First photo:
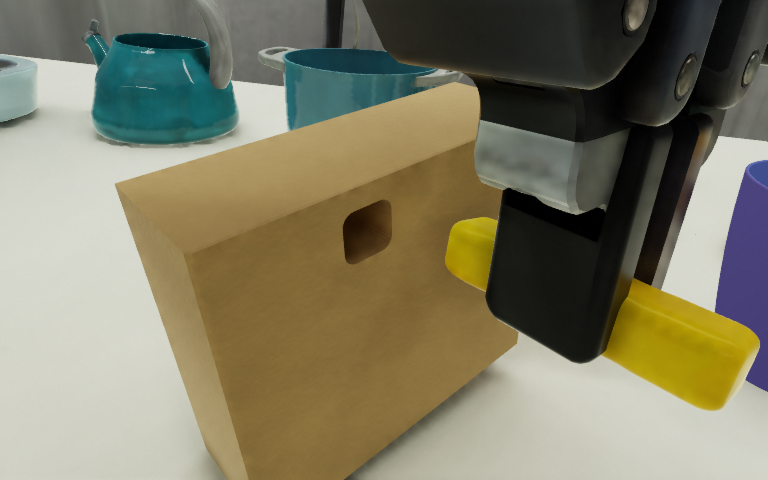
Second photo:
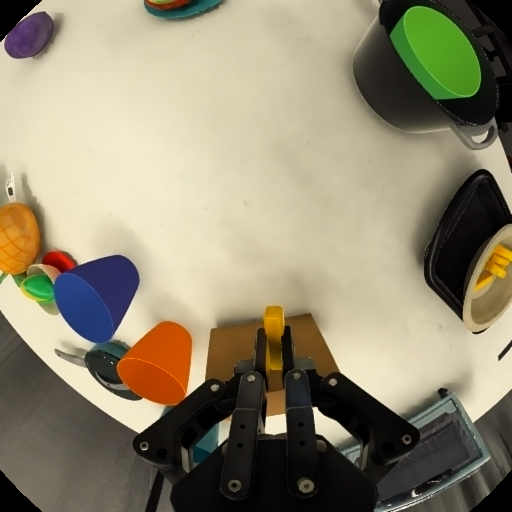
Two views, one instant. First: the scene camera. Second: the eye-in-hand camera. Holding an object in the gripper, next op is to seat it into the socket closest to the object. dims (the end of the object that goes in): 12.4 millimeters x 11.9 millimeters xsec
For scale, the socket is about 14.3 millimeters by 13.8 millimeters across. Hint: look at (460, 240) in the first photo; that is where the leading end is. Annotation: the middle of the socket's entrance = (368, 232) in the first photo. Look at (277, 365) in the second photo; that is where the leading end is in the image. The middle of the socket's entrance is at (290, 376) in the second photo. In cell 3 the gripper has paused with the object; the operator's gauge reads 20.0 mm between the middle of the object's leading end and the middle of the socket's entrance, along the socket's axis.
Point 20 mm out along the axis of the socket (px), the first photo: (430, 269)
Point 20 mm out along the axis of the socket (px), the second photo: (289, 360)
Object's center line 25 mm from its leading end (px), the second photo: (275, 342)
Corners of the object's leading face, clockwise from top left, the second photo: (271, 359), (285, 360), (284, 371), (269, 370)
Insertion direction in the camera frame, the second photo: [0.13, 0.93, 0.35]
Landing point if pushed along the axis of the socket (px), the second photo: (279, 381)
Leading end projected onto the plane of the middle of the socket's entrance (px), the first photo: (397, 207)
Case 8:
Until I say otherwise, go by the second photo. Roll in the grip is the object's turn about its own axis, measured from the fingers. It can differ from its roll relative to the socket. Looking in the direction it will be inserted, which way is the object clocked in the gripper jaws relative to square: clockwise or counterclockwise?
Clockwise
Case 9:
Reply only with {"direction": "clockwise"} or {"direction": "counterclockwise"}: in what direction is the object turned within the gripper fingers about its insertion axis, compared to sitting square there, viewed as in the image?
{"direction": "clockwise"}
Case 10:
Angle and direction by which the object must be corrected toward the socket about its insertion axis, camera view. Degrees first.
14° counterclockwise
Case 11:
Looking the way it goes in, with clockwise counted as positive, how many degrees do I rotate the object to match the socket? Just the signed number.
-14
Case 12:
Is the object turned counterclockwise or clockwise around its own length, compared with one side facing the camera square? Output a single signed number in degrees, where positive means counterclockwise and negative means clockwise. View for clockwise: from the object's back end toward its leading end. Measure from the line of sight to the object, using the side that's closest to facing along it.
-9
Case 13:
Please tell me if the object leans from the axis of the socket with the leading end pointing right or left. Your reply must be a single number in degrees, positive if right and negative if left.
-1
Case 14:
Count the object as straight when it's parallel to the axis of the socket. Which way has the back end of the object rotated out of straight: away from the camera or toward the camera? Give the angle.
Toward the camera, 3°
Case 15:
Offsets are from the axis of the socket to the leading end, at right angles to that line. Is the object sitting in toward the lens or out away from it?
in
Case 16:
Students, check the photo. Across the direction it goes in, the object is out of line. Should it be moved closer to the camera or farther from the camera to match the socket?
Farther
